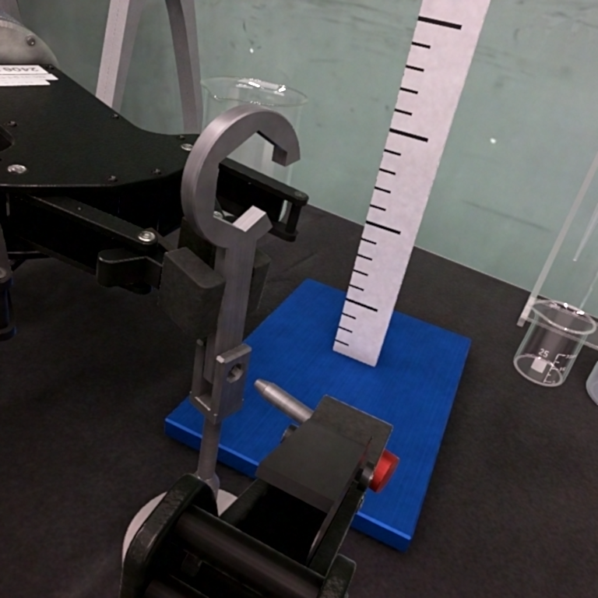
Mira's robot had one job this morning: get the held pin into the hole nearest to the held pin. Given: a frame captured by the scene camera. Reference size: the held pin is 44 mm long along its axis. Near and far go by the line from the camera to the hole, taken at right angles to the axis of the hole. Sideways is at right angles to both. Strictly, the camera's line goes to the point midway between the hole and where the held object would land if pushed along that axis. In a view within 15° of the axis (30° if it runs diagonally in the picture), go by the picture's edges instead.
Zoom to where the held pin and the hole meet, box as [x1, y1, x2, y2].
[190, 320, 330, 460]
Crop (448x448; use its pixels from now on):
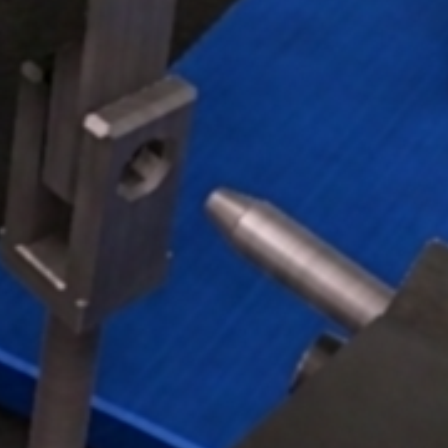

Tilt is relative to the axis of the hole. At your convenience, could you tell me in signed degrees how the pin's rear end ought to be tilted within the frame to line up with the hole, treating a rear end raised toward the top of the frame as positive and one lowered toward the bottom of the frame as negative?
-4.0°

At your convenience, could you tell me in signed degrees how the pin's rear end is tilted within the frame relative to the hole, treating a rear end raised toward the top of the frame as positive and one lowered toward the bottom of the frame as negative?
+4.0°

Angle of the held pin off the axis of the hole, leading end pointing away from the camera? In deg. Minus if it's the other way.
-3.7

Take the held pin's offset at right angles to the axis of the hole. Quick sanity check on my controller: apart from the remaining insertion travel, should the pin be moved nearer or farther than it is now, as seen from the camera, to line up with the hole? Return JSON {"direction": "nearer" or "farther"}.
{"direction": "farther"}
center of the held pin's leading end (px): x=212, y=199
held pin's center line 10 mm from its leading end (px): x=299, y=261
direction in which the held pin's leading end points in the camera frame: [-0.78, -0.46, 0.43]
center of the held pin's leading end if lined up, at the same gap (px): x=227, y=234
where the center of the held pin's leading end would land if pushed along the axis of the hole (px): x=129, y=130
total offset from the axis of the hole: 7 mm
